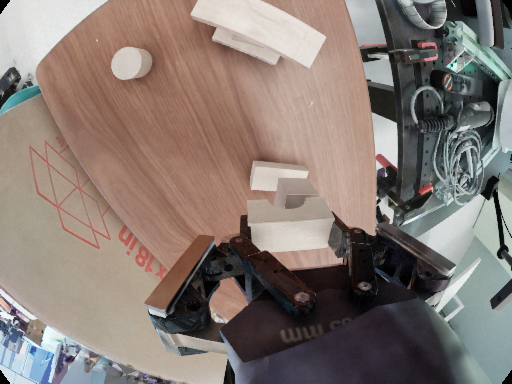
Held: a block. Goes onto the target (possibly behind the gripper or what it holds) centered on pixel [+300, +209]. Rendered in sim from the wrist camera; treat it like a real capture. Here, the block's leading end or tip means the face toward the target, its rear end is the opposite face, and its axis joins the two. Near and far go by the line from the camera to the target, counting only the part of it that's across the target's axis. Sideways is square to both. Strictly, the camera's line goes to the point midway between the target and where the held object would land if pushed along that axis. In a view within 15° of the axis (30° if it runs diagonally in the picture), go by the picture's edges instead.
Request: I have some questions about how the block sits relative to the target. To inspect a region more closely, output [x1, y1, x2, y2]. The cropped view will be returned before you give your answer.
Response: [200, 140, 340, 280]
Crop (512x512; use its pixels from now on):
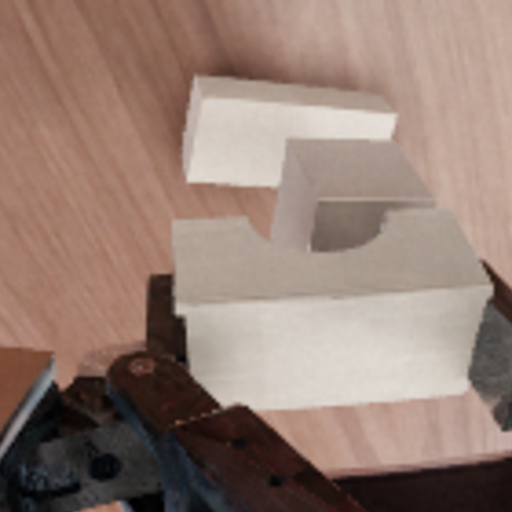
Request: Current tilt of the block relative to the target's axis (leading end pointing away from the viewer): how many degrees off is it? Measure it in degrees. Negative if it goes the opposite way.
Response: 4.0
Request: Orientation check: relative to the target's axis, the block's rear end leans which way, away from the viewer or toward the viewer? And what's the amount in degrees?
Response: 4.0° toward
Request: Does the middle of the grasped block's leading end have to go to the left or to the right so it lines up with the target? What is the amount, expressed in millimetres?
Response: 12.6 mm right
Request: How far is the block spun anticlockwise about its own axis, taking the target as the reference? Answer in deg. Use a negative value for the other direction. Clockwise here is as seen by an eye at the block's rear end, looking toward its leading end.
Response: 6.0
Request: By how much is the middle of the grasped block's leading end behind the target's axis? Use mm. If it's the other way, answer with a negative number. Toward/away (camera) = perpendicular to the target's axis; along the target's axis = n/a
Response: -6.9
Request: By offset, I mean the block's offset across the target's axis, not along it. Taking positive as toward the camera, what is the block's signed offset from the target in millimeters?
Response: +6.9 mm
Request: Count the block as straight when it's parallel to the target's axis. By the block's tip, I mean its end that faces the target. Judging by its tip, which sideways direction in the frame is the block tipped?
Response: Right
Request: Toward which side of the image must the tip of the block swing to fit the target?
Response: Left
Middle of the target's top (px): [366, 255]
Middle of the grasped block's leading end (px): [311, 268]
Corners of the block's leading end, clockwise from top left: [171, 218], [450, 206], [430, 309], [175, 324]
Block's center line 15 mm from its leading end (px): [323, 310]
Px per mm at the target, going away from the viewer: 3.2
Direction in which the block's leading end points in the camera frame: [-0.06, -0.51, 0.86]
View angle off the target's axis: 42.3°
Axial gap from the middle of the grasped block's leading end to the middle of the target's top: 3.5 mm
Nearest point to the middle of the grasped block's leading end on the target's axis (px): [371, 264]
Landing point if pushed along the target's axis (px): [307, 258]
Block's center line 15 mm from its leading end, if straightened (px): [329, 311]
